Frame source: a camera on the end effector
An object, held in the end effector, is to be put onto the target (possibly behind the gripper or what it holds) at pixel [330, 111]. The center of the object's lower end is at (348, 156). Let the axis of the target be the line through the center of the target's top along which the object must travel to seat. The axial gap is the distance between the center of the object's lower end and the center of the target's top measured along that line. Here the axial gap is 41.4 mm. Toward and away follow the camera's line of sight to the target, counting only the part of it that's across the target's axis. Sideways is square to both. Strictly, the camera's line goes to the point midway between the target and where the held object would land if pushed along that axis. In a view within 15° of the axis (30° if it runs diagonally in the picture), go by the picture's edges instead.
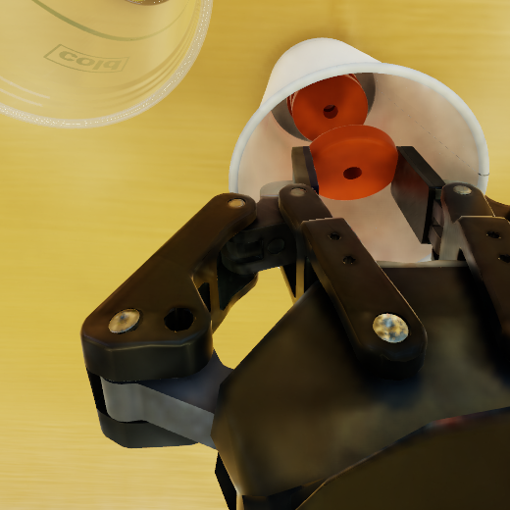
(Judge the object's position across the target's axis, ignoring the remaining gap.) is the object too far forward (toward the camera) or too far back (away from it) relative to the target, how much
too far back, 4 mm

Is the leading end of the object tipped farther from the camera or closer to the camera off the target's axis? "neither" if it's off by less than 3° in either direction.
closer

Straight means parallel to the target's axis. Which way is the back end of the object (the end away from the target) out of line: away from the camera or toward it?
Away from the camera

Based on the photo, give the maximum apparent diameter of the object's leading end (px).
93

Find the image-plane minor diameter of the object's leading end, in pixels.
61

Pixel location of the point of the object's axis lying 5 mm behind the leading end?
(350, 165)

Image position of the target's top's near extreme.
(317, 78)

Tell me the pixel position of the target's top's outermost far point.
(343, 142)

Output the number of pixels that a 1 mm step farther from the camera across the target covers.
1.8

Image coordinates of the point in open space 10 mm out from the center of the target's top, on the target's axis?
(333, 119)

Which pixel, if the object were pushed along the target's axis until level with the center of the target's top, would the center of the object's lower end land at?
(333, 118)

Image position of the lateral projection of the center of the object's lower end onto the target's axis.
(345, 149)
